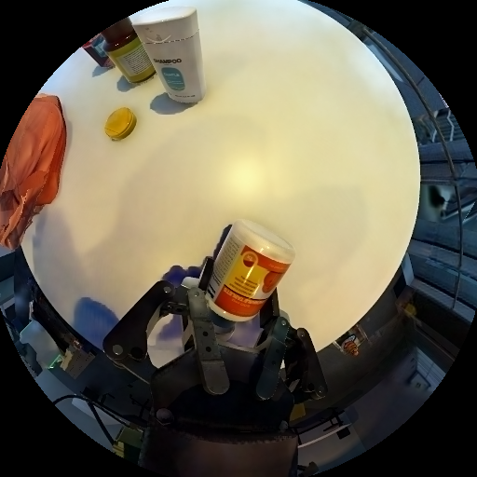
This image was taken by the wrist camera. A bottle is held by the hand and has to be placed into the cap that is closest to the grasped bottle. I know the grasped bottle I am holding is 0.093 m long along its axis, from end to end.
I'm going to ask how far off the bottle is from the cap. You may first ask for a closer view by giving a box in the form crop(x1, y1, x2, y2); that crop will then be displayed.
crop(100, 200, 320, 420)
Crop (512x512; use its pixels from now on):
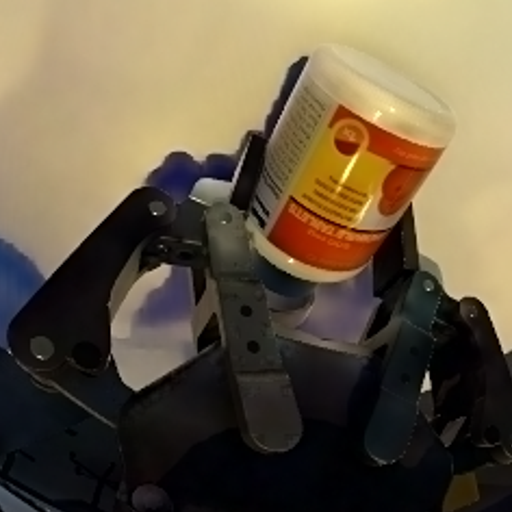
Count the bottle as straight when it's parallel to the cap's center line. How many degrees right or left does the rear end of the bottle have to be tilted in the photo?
8° left.
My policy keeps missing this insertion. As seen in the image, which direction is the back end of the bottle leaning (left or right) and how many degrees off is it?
Right, 8 degrees
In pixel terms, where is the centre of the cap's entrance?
(275, 284)
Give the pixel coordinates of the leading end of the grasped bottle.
(282, 266)
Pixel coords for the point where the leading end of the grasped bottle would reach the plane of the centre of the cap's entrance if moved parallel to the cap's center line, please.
(270, 295)
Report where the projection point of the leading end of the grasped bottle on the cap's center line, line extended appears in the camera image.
(286, 255)
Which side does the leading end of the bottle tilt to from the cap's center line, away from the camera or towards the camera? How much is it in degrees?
6° away
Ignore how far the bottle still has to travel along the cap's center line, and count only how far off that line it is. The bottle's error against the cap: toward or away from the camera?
Toward
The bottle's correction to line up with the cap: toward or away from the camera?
Away
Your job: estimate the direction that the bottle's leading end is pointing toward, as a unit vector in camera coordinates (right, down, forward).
[-0.44, 0.86, 0.26]
